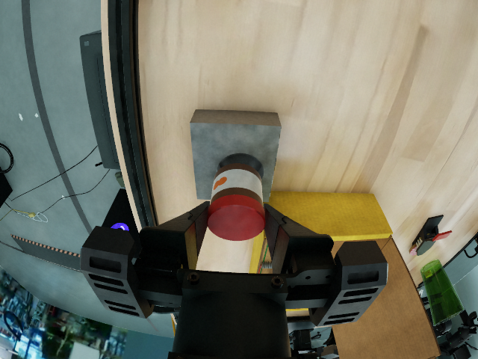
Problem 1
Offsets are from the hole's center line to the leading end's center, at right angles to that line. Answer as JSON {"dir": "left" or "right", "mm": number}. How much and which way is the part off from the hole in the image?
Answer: {"dir": "left", "mm": 2.4}

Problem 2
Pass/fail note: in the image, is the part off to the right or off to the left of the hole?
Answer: Off to the left

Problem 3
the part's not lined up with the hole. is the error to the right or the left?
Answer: to the left

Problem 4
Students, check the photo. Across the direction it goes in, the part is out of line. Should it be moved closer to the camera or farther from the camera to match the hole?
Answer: Closer
